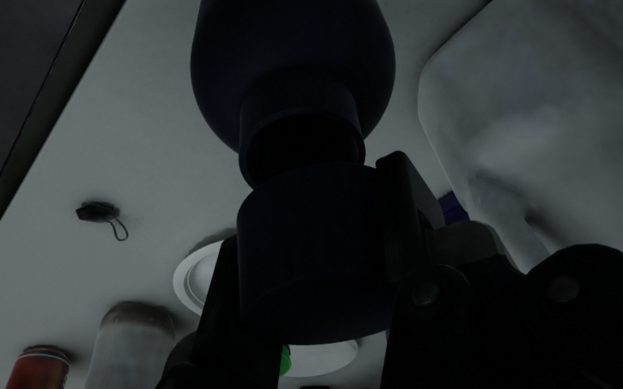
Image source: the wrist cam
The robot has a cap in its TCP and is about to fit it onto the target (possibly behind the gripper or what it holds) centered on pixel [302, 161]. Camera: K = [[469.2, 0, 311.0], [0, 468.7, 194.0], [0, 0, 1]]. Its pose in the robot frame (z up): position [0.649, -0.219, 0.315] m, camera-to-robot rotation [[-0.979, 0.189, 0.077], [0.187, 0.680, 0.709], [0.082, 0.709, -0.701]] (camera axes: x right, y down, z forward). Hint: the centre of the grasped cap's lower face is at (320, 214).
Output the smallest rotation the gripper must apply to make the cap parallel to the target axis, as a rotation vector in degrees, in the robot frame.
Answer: [9, 1, 0]

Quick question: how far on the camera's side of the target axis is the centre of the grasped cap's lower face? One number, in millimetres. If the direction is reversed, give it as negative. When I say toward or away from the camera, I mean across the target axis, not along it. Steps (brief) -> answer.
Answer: Leading end at (320, 214), target at (302, 161)
Gap along the axis ≈ 21.9 mm
Pushed straight on, it lands at (313, 158)
Its miss has a component of 1.7 px towards the camera
Scale that way ≈ 2.63 px/mm
Offset = 1.7 / 2.63 = 0.6 mm
Answer: 0.6

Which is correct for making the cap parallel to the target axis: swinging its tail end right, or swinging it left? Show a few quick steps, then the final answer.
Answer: Leading end at (320, 214)
20 mm back along its center line: (333, 287)
If it were straight, that would be at (329, 280)
The difference has a component of 3.6 px right
At about 4.42 px/mm, that's 3.6 / 4.42 = 0.8 mm
Its tail end leans asin(0.8 / 20) = 2° that way, so its leading end points left
Answer: left

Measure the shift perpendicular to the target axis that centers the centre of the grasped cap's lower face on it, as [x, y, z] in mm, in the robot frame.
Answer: [3.2, 0.3, 0.0]

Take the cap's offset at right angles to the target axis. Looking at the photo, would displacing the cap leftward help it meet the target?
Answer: Yes

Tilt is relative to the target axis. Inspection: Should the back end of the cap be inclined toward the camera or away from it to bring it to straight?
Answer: The back end should be inclined 9° toward the camera.

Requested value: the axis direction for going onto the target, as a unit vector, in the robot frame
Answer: [0.00, 0.00, -1.00]
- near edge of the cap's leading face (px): (316, 161)
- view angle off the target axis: 41°
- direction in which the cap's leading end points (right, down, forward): [-0.13, -0.80, 0.58]
